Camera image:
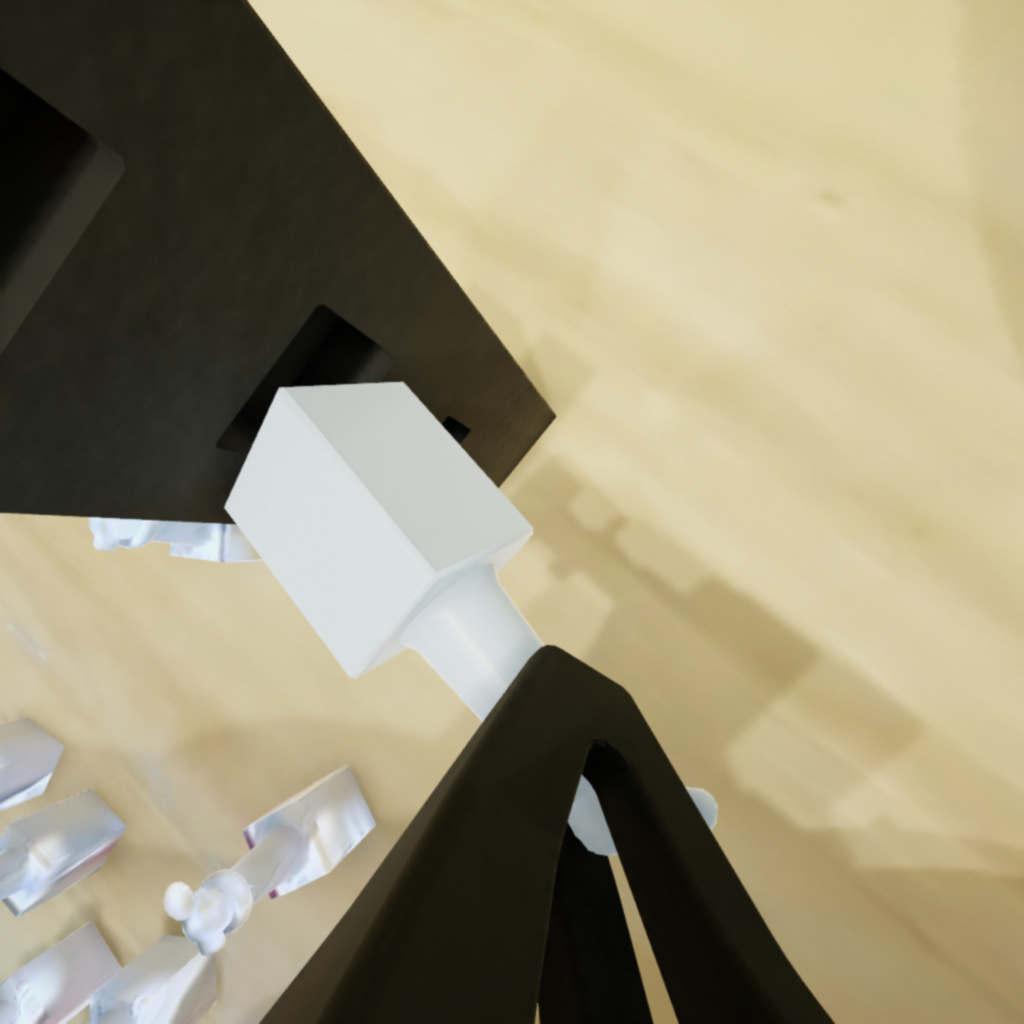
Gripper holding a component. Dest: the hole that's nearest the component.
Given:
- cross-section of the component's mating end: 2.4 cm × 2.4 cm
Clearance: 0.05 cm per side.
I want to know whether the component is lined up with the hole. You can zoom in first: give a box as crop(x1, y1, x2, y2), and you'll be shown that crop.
crop(10, 230, 620, 840)
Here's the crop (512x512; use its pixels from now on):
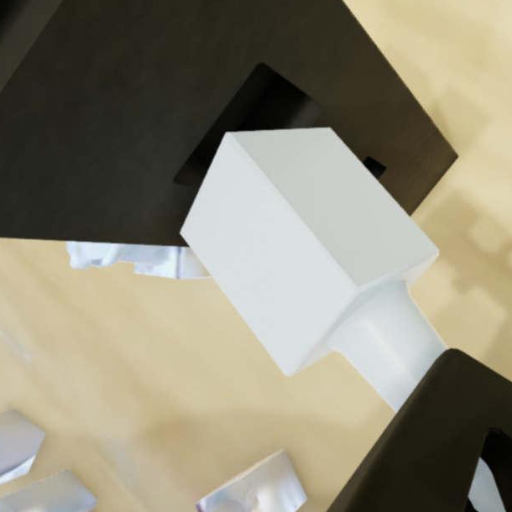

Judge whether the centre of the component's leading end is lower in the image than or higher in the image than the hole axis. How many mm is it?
5.0 mm lower

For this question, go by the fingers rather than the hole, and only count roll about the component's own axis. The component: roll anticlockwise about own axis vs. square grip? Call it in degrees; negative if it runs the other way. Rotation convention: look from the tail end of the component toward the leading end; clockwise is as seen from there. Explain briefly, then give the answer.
Across its leading end, its midline runs from (233, 220) to (282, 126)
Square in the fingers, that would run from (229, 221) to (287, 126)
So it's rolled about 5° anticlockwise
Final answer: 5

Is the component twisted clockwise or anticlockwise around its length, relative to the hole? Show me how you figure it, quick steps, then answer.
Across its leading end, its midline runs from (233, 220) to (282, 126)
Matched to the hole, that would run from (213, 221) to (301, 130)
So it's rolled about 24° anticlockwise
Final answer: anticlockwise

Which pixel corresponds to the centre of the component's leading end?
(256, 176)

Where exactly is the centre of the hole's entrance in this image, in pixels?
(256, 140)

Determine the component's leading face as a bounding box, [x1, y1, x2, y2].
[176, 124, 330, 232]

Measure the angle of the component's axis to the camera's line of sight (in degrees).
60

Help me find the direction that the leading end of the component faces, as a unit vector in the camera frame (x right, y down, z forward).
[-0.65, -0.73, 0.23]

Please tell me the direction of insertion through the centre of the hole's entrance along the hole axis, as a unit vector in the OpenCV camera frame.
[-0.74, -0.64, 0.21]

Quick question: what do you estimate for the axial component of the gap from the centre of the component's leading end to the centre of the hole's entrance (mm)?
5.0

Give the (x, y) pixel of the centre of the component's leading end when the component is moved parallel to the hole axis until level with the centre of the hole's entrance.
(238, 160)

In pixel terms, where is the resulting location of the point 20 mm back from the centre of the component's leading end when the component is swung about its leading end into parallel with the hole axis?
(332, 246)
